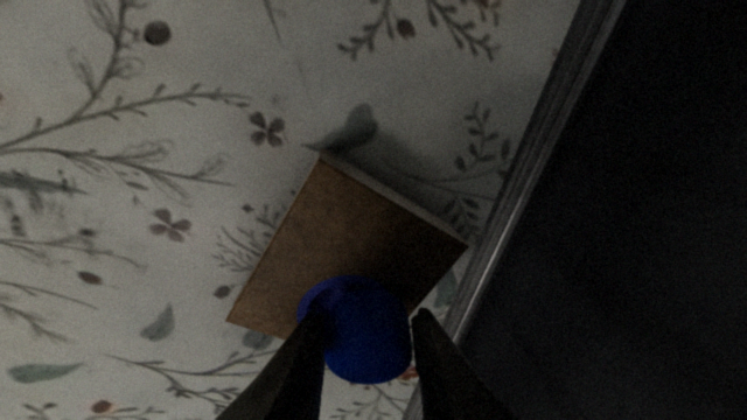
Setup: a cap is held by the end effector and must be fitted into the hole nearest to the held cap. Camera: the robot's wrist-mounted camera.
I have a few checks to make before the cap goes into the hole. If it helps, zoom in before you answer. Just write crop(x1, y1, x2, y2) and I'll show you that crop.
crop(270, 210, 480, 420)
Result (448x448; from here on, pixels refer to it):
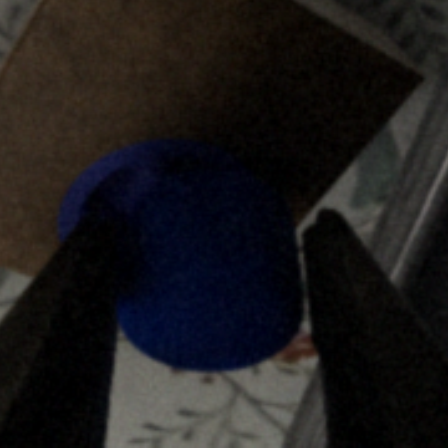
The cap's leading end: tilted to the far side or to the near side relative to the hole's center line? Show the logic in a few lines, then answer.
If it were straight, the cap would be seen about 47° from end-on
It's seen about 51° from end-on
Its back end leans 51 - 47 = 4° to the far side, so its leading end points to the near side
Answer: Near side
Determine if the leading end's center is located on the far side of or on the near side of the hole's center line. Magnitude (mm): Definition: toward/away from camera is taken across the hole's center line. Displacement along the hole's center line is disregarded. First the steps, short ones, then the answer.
Leading end at [211, 228], hole at [164, 222]
Gap along the axis ≈ 5.1 mm
Pushed straight in, it lands at [208, 207]
Its miss has a component of 9.0 px to the near side
Scale that way ≈ 3.94 px/mm
Offset = 9.0 / 3.94 = 2.3 mm
Answer: 2.3 mm to the near side
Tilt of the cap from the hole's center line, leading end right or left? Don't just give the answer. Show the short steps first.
Leading end at [211, 228]
10 mm back along its center line: [211, 279]
If it were straight, that would be at [218, 276]
The difference has a component of 7.8 px left
At about 6.06 px/mm, that's 7.8 / 6.06 = 1.3 mm
Its back end leans asin(1.3 / 10) = 7° that way, so its leading end points right
Answer: Right
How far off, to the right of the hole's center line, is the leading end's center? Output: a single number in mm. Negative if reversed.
8.6
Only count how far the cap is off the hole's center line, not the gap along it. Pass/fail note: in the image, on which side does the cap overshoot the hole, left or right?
Right
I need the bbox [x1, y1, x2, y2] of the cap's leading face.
[128, 168, 293, 281]
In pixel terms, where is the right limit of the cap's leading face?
[294, 225]
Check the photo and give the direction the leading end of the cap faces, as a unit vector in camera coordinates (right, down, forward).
[-0.01, -0.47, 0.88]
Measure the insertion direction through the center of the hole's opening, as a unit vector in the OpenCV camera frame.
[-0.14, -0.40, 0.91]
